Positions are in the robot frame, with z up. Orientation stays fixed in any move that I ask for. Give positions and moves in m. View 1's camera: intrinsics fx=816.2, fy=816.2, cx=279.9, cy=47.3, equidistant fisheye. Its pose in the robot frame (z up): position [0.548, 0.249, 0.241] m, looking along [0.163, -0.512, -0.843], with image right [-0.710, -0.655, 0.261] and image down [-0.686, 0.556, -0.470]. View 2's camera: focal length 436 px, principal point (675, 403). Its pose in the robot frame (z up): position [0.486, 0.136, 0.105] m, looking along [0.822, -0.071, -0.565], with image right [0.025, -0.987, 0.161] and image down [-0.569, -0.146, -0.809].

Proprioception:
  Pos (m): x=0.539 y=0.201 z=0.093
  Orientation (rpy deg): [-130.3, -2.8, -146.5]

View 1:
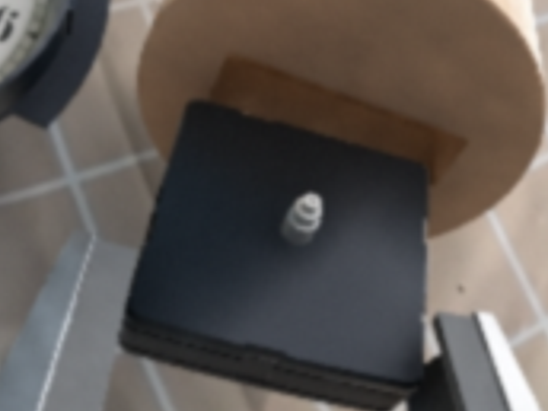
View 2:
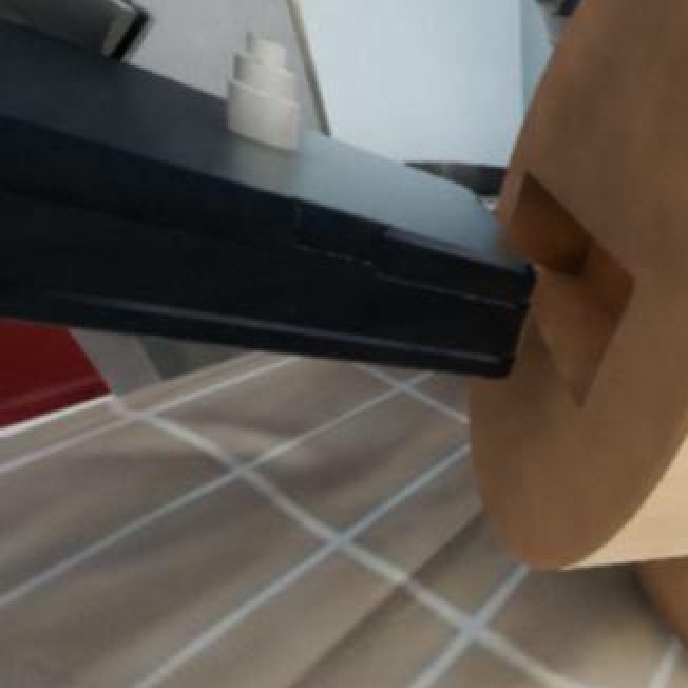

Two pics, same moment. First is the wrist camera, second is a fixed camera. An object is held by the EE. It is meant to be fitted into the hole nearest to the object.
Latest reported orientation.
[-130.3, -2.8, -146.5]
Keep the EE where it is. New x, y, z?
x=0.539 y=0.201 z=0.093
